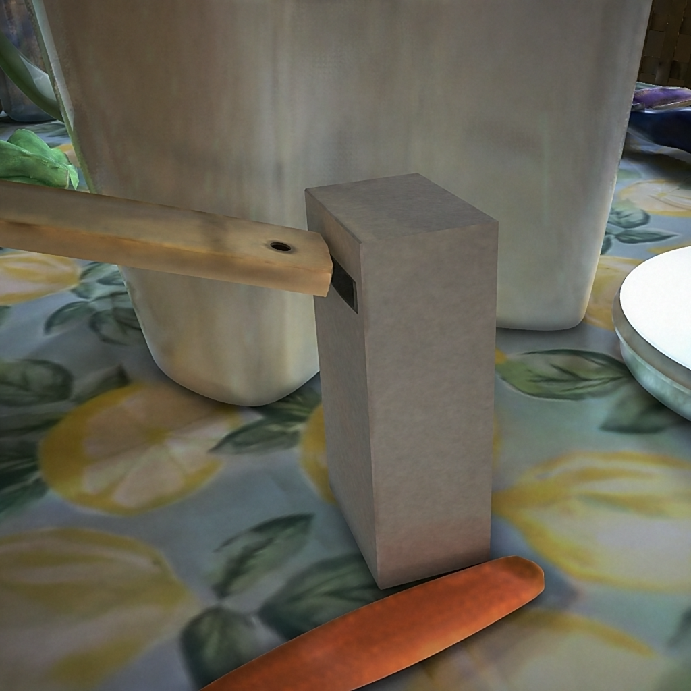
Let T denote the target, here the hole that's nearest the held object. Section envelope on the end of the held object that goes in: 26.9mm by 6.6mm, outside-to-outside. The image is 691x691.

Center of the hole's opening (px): (337, 277)
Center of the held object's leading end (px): (329, 265)
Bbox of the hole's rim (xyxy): [322, 247, 354, 307]
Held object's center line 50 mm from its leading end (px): (119, 230)
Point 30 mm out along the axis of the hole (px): (219, 296)
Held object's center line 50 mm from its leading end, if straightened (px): (121, 299)
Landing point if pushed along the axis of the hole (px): (340, 263)

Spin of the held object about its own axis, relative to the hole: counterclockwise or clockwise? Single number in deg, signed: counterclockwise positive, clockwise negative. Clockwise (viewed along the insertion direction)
-5

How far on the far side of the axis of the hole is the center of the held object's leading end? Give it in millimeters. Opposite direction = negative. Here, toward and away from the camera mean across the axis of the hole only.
-5.1

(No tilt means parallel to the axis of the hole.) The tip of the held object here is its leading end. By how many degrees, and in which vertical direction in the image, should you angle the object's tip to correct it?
18° up

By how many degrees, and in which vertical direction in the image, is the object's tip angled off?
18° down
